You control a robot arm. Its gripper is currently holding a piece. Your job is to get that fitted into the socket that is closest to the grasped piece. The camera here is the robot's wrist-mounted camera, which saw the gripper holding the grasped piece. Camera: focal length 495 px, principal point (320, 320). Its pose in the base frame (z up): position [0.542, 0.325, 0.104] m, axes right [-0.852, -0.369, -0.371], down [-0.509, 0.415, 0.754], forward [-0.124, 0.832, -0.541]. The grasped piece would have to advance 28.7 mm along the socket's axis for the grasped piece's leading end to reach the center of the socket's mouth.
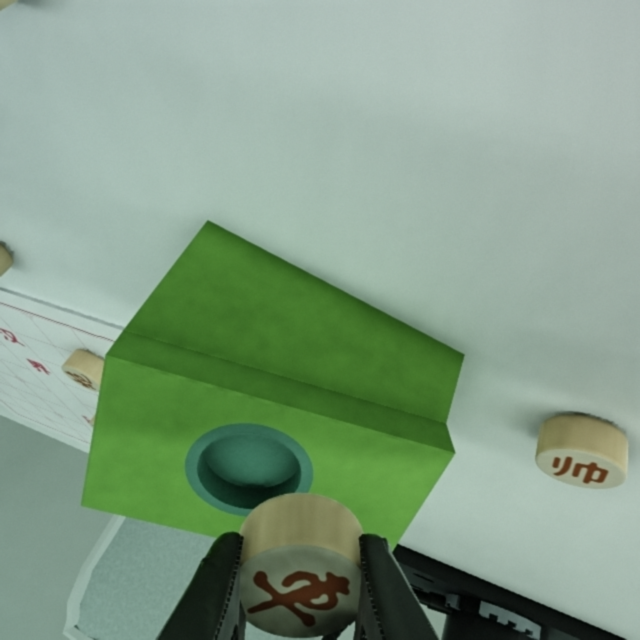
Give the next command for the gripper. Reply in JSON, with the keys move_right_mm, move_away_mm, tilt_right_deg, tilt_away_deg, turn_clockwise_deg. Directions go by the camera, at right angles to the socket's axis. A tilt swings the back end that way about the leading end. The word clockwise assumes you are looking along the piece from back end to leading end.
{"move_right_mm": -13.5, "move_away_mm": 14.0, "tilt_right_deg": 0, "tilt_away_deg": 4, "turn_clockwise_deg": 0}
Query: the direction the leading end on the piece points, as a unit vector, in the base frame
[0.10, 0.58, -0.81]
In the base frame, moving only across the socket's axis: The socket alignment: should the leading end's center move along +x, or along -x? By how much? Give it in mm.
+x, 7 mm
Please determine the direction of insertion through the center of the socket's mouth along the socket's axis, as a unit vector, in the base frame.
[0.13, 0.53, -0.84]
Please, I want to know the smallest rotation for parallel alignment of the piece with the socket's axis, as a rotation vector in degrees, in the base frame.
[-4, -1, -1]
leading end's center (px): (301, 537)
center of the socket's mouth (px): (249, 473)
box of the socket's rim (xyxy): [196, 433, 300, 509]
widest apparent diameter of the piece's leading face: 124 px
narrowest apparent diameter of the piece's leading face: 90 px
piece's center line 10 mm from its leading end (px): (300, 582)
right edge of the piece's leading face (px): (363, 543)
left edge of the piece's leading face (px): (239, 531)
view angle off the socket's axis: 47°
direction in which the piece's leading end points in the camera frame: [0.00, -0.42, 0.91]
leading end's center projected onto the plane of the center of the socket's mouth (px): (306, 438)
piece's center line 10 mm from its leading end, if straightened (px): (299, 585)
